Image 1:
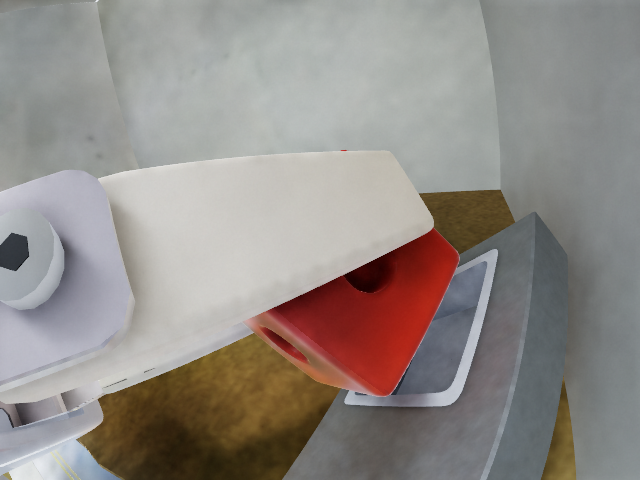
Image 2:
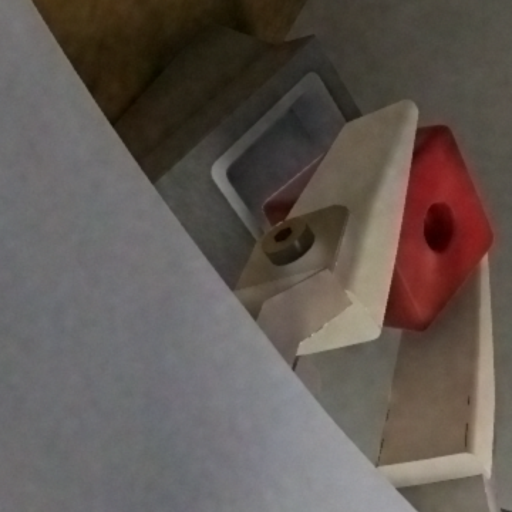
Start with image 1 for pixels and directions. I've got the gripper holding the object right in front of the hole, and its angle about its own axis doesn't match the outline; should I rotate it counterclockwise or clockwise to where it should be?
Rotate it 8° counterclockwise.

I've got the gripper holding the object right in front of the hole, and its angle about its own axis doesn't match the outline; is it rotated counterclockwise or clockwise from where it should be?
It's rotated 8° clockwise from where it should be.

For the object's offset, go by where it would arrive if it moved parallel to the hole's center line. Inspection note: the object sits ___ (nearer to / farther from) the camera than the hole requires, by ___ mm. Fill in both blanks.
Nearer to, 10 mm

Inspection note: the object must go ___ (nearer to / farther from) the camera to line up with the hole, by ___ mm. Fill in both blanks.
Farther from, 10 mm

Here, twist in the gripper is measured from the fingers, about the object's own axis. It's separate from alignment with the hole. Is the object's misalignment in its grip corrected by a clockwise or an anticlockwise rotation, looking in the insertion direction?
Anticlockwise

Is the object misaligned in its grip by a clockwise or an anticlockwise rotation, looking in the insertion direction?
Clockwise

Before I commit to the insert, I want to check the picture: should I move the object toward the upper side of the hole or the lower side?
Move it toward the upper side in the picture.

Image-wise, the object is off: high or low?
Low
